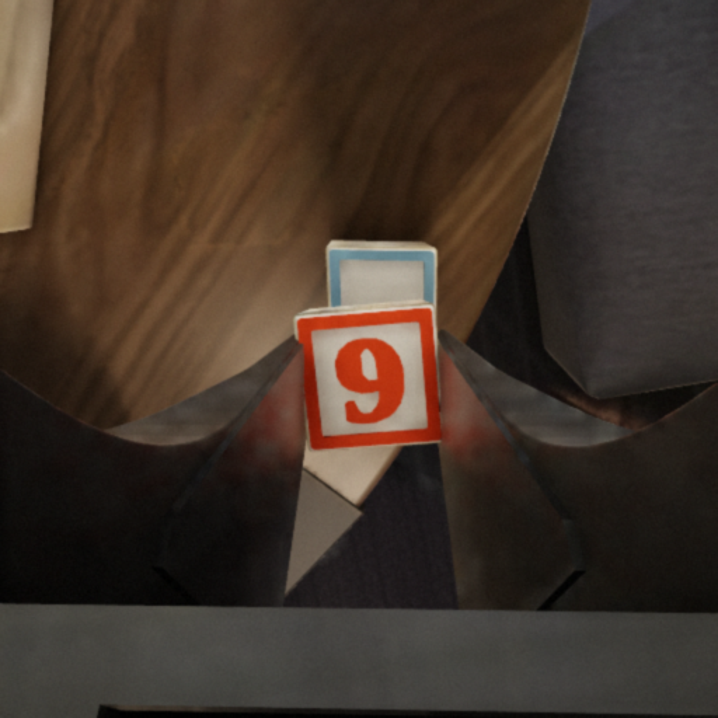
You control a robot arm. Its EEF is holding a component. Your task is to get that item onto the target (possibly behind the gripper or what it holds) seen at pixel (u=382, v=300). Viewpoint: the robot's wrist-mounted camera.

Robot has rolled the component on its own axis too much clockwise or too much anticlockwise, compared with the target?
anticlockwise

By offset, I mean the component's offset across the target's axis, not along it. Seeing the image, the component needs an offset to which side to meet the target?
The right

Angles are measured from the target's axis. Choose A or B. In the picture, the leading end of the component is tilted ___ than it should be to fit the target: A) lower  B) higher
A

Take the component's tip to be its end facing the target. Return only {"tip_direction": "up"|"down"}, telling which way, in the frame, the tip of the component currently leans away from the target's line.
{"tip_direction": "down"}

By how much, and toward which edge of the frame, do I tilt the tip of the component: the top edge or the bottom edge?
7° toward the top edge

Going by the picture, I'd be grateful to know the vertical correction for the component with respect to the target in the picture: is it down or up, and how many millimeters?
Up, 13.1 mm

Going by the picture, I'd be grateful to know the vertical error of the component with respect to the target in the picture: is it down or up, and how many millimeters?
Down, 13.1 mm

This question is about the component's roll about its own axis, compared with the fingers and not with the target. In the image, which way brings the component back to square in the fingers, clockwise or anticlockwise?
clockwise

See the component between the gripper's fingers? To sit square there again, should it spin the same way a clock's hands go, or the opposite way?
It should spin the same way as a clock's hands, by 5°.

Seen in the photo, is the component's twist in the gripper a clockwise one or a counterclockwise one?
It's a counterclockwise twist.
